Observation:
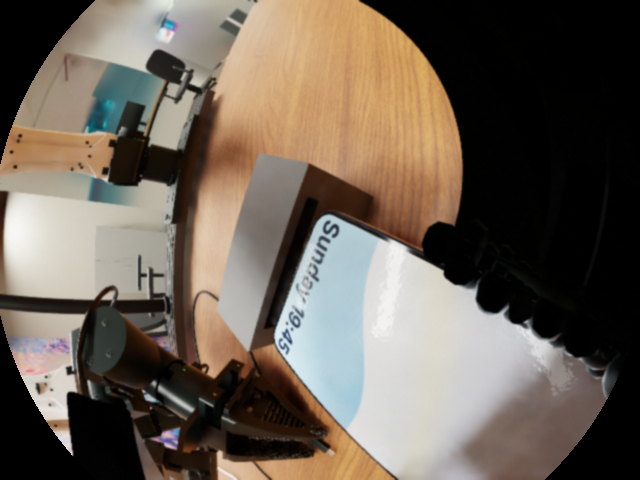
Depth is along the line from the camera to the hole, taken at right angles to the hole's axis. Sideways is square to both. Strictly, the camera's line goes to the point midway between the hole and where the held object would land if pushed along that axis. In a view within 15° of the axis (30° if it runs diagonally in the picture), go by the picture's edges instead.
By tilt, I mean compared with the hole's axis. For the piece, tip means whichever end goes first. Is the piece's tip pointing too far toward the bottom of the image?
No
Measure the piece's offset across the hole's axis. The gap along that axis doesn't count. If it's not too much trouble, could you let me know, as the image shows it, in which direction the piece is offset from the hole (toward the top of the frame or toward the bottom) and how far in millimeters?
Toward the bottom of the frame, 2 mm
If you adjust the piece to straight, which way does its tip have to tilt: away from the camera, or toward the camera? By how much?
Toward the camera, 8 degrees
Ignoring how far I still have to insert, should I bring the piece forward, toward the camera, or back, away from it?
I should bring it back.
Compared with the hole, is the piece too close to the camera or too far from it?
Too close
